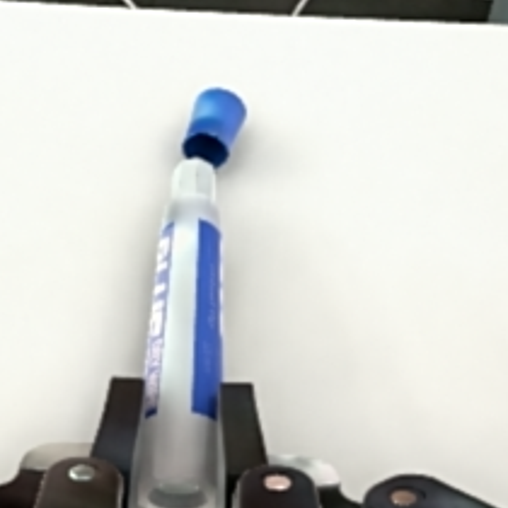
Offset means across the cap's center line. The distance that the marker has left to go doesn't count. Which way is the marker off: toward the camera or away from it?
Toward the camera, 3.9 mm.

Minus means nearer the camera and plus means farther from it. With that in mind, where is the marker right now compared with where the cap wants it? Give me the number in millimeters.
-3.9 mm

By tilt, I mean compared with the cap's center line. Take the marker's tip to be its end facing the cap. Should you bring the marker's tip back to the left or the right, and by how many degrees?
The right, 10.3°

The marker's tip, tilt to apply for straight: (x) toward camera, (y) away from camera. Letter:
x

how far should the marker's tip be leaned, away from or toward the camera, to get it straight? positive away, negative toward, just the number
-7.3°
